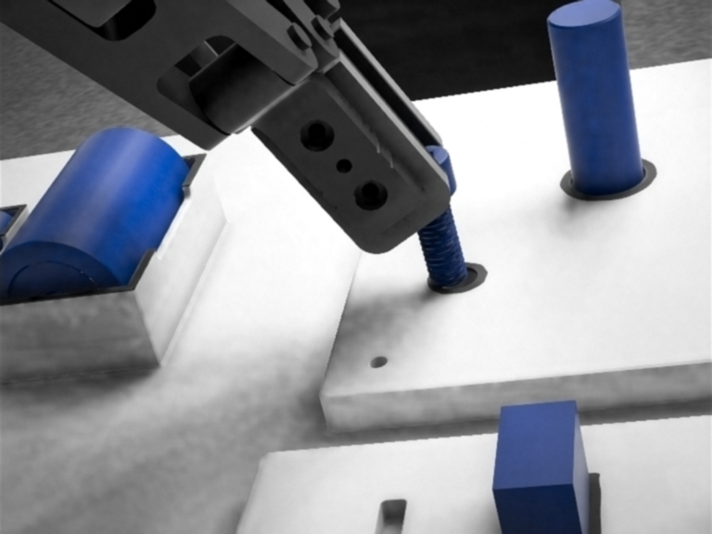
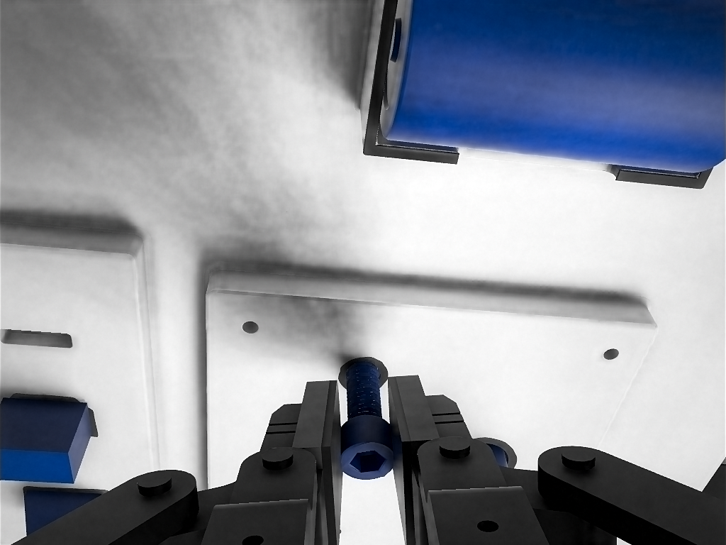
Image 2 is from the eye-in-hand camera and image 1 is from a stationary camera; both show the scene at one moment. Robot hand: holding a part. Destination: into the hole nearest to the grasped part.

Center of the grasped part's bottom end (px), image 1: [449, 278]
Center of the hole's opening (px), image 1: [457, 277]
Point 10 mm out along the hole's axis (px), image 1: [448, 237]
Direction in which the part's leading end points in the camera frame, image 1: [0.26, 0.85, 0.46]
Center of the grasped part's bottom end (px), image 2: [362, 372]
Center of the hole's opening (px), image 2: [363, 375]
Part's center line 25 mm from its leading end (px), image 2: [366, 449]
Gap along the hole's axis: 0.5 mm
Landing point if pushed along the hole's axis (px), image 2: [362, 371]
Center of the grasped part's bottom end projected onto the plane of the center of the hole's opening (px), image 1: [449, 279]
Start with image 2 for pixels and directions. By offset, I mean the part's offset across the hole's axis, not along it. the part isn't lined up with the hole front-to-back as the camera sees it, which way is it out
forward, toward the camera
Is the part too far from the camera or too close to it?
Too close to the camera, by 1.6 mm.
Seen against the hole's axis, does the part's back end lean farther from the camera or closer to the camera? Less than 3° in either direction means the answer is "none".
none
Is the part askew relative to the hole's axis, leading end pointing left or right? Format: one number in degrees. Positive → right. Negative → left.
-1
